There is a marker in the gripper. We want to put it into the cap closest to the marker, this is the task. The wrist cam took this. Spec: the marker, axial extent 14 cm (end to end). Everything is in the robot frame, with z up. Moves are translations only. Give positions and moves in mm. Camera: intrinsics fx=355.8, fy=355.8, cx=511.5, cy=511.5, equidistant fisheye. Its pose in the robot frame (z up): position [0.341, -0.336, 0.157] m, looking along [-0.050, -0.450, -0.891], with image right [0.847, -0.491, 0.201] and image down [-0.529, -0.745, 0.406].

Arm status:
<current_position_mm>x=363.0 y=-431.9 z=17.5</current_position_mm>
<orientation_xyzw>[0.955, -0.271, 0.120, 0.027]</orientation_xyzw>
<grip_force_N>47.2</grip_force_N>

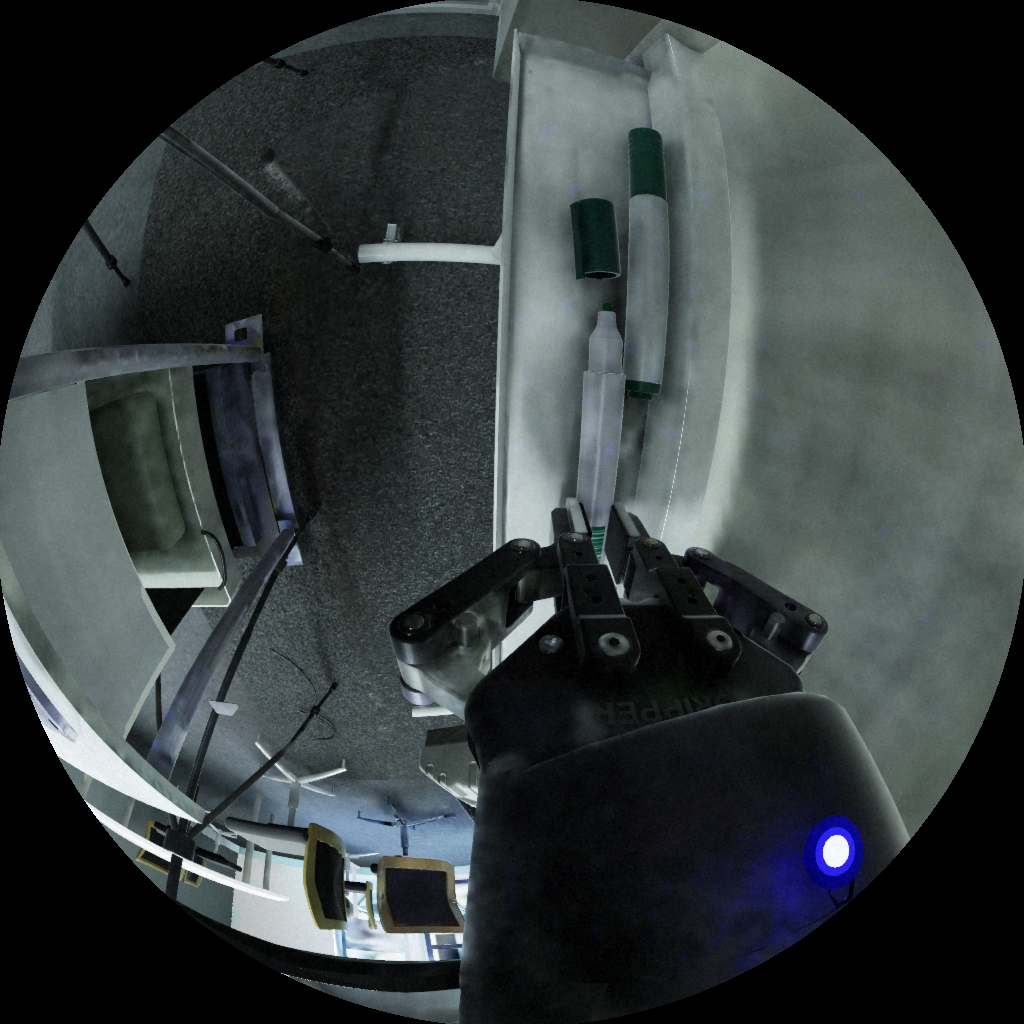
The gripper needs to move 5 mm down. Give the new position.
x=363.0 y=-431.9 z=12.5

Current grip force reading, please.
47.2 N
